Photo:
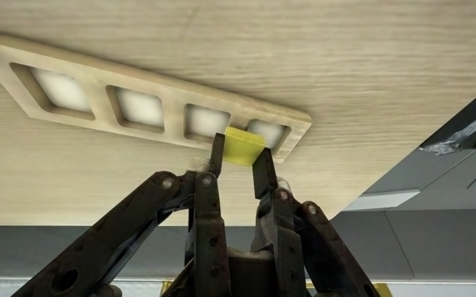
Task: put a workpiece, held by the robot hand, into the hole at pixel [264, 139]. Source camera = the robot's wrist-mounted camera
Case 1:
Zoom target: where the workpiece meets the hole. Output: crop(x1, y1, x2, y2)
crop(140, 40, 310, 210)
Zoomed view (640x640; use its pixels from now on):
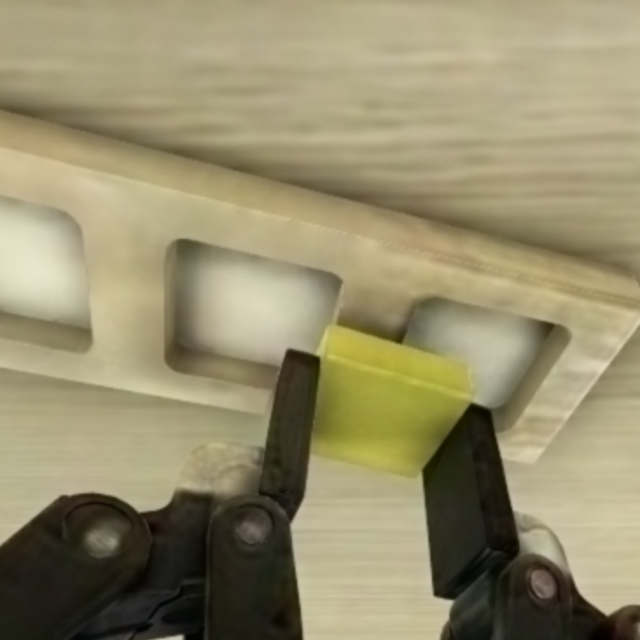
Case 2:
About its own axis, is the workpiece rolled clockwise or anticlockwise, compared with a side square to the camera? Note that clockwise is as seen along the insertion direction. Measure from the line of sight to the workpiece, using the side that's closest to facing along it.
Clockwise
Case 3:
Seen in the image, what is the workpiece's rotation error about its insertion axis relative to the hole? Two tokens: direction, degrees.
clockwise 6
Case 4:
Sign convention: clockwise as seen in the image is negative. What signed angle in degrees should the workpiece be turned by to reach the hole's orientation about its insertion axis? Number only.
6
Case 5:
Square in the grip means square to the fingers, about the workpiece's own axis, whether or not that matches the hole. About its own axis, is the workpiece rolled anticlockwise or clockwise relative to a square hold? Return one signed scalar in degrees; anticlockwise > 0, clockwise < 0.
0
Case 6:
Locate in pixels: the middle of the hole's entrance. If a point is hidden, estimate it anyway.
x=469, y=372
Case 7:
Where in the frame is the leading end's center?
x=376, y=389
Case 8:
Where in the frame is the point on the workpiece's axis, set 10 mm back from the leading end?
x=376, y=422
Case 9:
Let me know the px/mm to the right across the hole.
4.4
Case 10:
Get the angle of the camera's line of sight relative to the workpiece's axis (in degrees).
44
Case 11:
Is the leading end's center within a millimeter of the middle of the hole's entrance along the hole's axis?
No
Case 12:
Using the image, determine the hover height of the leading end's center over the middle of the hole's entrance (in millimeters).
5.8
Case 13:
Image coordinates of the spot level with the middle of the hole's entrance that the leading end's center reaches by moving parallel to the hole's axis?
x=376, y=372
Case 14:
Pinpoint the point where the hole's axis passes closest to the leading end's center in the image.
x=472, y=390
